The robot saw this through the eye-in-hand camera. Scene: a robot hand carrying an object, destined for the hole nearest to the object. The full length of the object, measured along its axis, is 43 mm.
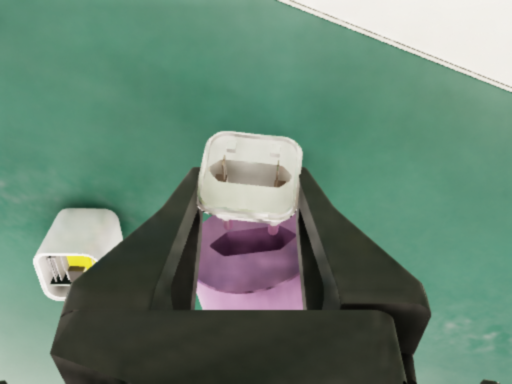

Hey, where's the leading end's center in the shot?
(250, 230)
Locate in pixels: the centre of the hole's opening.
(252, 240)
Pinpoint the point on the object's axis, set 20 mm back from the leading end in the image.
(250, 204)
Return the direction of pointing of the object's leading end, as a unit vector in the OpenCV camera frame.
[0.00, 0.53, 0.85]
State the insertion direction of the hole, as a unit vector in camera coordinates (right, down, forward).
[0.19, 0.80, 0.57]
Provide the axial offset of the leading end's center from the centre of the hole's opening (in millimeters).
5
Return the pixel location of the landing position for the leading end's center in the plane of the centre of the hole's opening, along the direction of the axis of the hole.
(252, 239)
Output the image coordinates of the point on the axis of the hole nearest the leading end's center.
(250, 231)
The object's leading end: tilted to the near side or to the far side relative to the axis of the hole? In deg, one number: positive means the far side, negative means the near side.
23.8
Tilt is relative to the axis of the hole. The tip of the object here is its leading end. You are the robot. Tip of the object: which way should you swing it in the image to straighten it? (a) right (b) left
a
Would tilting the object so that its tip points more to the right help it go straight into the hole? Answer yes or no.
yes
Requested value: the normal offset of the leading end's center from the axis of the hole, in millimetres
1
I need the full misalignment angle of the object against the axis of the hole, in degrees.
24.5
